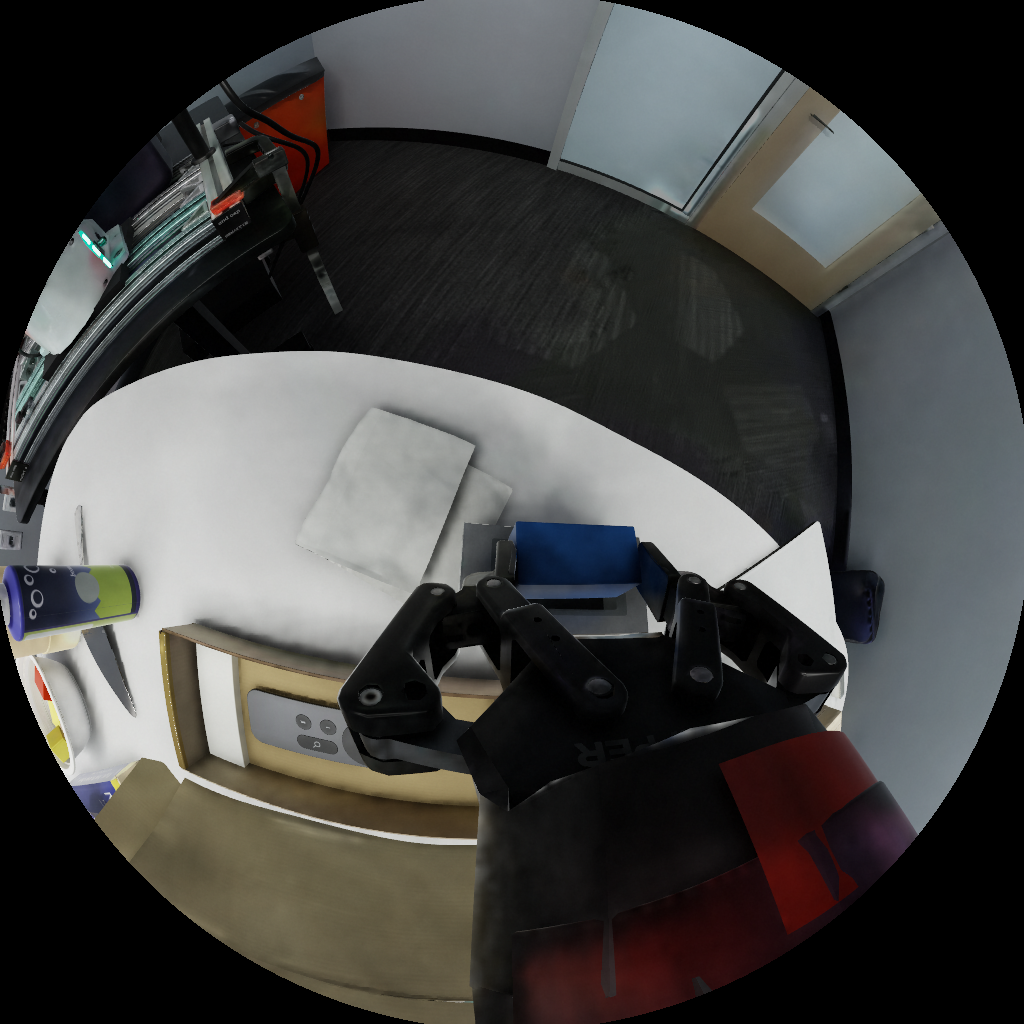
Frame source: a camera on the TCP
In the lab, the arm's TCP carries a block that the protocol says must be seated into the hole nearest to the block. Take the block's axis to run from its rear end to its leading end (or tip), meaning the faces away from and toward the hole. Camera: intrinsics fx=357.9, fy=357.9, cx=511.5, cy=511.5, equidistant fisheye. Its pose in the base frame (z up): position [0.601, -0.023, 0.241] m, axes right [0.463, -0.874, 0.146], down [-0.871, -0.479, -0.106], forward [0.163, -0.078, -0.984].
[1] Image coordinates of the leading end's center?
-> [562, 571]

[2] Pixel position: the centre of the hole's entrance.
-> [561, 578]

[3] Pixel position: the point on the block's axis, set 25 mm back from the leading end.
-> [579, 555]

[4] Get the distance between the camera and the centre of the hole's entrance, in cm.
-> 19.2 cm

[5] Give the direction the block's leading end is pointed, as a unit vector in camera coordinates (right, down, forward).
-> [-0.18, 0.43, 0.88]

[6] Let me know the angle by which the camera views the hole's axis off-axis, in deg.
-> 23.7°

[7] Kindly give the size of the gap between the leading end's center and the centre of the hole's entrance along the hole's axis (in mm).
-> 7 mm

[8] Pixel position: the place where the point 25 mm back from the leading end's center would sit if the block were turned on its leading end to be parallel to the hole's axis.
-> [579, 556]

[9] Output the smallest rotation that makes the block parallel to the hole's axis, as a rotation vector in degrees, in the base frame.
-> [0, 0, 0]

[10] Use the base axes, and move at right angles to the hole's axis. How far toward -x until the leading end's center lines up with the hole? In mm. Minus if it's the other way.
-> +1

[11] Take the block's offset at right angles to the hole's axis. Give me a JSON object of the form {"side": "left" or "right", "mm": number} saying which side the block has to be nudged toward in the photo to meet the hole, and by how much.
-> {"side": "right", "mm": 2}

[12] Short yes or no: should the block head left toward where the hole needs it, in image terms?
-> No

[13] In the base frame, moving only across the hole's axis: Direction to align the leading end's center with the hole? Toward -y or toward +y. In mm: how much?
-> -y, 2 mm

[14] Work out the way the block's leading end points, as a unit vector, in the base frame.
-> [-0.32, -0.12, -0.94]

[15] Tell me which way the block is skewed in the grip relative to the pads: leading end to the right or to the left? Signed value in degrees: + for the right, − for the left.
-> -8.7

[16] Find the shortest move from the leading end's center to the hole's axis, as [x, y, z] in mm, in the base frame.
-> [-0.7, -2.2, 0.5]

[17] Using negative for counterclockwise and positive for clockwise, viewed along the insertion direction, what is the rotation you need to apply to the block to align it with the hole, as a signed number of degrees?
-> +2.8°

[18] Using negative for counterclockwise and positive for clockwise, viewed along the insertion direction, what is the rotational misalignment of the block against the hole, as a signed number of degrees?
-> -2.8°

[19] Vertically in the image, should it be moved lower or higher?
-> Lower

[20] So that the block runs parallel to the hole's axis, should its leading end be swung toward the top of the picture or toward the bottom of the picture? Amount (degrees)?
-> up, 0.4°
